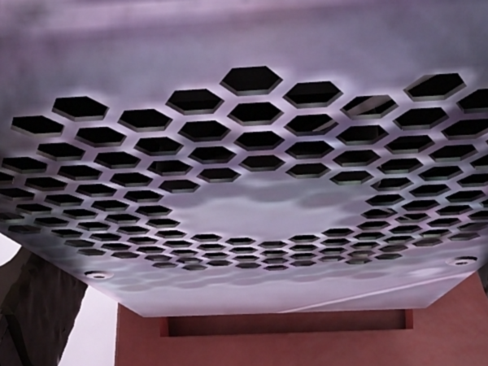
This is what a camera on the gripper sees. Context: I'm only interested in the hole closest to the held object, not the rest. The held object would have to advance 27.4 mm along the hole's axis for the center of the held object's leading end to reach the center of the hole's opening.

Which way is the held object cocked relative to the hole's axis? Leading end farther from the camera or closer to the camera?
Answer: Farther
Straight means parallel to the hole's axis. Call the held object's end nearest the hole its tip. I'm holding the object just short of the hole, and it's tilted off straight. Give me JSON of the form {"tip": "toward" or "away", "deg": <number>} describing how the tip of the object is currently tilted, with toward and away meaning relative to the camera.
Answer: {"tip": "away", "deg": 5}
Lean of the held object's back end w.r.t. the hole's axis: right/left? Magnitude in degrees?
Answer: 0°
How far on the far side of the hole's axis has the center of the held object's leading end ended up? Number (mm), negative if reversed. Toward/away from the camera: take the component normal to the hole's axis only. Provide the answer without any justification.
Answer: 0
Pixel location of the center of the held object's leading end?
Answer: [278, 210]
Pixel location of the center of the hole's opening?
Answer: [280, 241]
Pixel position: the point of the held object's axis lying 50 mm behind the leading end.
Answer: [272, 144]
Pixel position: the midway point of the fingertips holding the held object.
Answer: [274, 197]
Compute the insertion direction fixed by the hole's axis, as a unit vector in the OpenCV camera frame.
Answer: [0.10, 0.35, 0.93]
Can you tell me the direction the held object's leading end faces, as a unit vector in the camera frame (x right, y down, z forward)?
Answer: [0.09, 0.27, 0.96]
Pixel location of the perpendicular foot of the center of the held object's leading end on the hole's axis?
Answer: [277, 210]
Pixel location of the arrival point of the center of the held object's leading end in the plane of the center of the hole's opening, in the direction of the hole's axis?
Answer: [281, 240]
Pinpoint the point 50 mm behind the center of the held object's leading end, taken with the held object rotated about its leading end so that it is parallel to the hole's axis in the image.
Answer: [269, 127]
